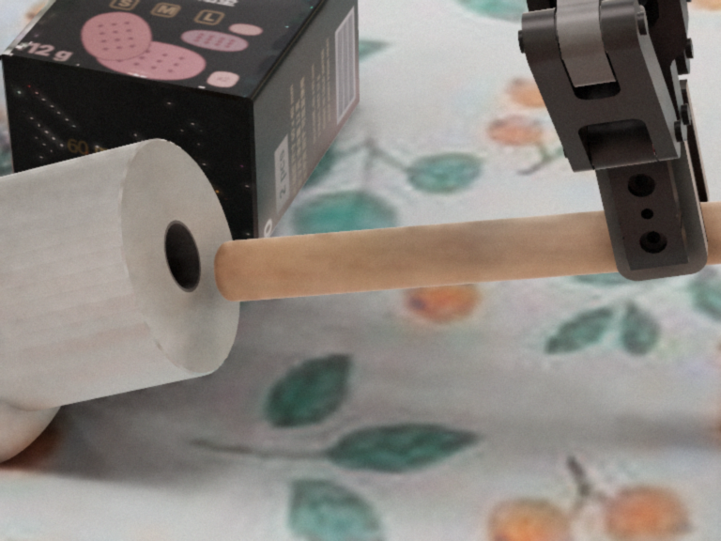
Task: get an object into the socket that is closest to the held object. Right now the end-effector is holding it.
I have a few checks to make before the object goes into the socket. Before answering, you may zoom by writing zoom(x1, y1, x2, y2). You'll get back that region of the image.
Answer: zoom(100, 90, 460, 450)
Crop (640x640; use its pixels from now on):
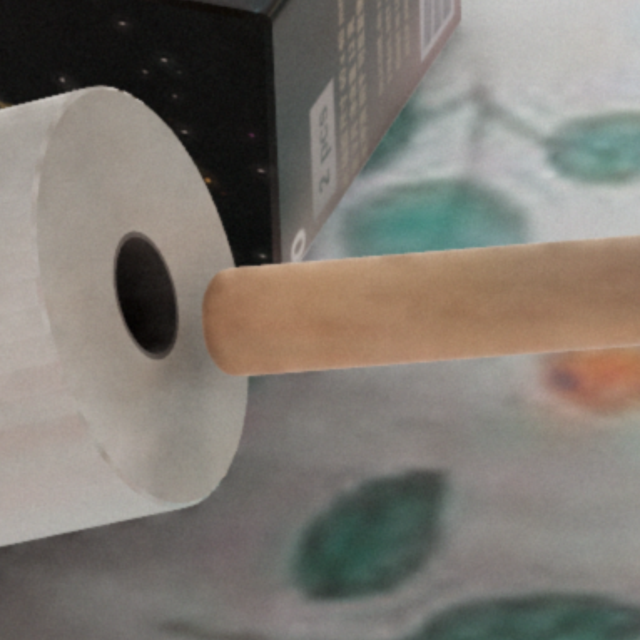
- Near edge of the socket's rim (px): (119, 301)
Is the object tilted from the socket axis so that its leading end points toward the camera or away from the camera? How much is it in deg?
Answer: Toward, 12.4°
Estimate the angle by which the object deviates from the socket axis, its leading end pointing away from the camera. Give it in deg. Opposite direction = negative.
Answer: -12.4
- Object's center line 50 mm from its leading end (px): (550, 296)
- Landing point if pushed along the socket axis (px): (183, 329)
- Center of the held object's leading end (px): (204, 324)
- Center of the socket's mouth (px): (146, 295)
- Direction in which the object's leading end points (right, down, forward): [-0.98, 0.08, 0.19]
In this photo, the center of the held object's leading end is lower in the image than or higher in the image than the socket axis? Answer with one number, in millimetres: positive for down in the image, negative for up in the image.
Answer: +5.8
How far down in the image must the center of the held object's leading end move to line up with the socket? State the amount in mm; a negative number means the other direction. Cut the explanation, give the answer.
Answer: -5.8
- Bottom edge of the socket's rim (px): (159, 354)
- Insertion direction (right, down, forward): [-0.89, 0.20, 0.40]
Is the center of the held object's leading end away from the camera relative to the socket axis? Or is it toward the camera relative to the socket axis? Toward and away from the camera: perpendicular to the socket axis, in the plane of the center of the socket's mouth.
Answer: Away
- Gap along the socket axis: 3.4 mm
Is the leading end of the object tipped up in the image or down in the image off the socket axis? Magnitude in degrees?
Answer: Up, 8.0°
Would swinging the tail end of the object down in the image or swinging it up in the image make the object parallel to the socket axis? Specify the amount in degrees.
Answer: Up, 8.0°
